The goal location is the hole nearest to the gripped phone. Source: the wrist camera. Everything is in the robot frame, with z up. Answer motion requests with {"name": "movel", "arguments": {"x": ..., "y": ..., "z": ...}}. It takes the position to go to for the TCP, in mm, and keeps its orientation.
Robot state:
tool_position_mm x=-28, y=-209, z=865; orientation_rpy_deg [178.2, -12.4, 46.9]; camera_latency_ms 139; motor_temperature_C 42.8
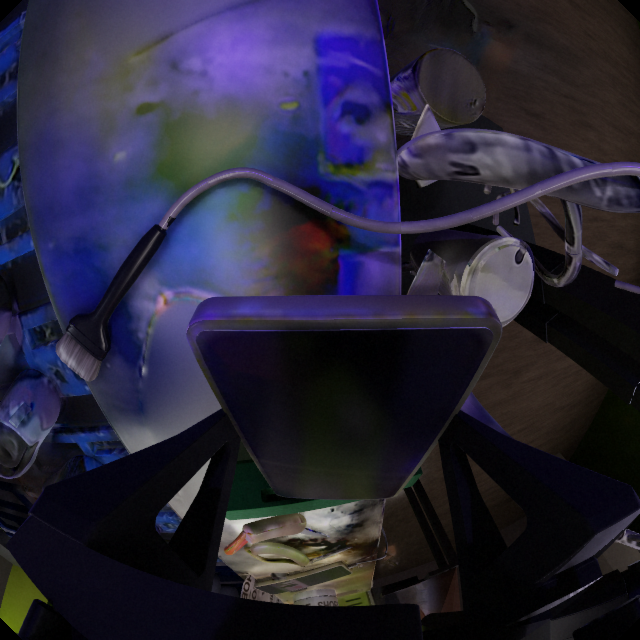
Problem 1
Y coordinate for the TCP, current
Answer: -209 mm
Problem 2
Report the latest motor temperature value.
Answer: 42.8 C
